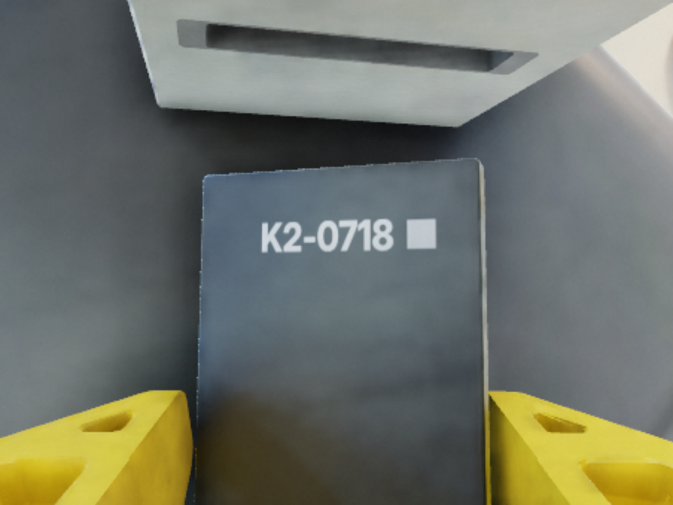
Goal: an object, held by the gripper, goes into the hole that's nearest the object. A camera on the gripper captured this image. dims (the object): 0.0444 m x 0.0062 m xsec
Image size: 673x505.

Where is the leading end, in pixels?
(335, 170)

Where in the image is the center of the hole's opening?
(361, 50)

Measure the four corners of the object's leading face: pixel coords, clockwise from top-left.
(201, 174), (479, 156), (484, 164), (221, 181)

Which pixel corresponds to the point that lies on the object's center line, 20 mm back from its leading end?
(335, 300)

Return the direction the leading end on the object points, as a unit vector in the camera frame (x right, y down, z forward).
[0.01, -0.99, 0.11]

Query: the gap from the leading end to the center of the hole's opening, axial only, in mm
18.7

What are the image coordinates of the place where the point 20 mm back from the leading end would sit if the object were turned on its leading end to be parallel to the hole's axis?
(333, 300)

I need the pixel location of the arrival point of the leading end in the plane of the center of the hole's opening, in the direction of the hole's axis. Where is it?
(337, 53)

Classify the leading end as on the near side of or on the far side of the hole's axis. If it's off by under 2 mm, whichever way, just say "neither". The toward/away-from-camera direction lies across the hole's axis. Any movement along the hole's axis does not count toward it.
neither

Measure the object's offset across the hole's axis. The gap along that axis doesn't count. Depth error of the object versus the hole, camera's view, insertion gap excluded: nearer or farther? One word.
farther

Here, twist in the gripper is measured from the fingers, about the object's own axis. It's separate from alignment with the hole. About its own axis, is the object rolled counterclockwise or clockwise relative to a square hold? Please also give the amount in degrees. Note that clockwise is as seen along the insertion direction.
21 deg counterclockwise

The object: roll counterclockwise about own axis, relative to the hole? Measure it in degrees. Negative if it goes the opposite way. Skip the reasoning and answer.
32

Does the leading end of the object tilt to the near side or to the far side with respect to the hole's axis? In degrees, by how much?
1 deg to the far side
